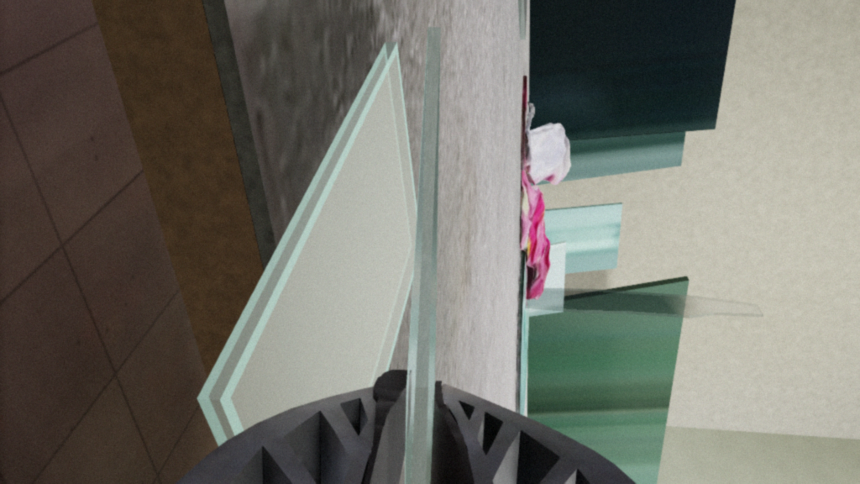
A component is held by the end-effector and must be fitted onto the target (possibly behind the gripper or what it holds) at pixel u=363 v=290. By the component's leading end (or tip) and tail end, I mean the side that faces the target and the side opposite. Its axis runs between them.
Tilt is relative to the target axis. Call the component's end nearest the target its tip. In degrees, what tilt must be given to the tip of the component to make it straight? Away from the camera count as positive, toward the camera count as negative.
+10°
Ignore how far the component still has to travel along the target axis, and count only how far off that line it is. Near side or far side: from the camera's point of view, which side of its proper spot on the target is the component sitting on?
Near side
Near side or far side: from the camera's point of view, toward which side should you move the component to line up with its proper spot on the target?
Far side
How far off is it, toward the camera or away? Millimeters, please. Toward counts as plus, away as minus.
+11.7 mm
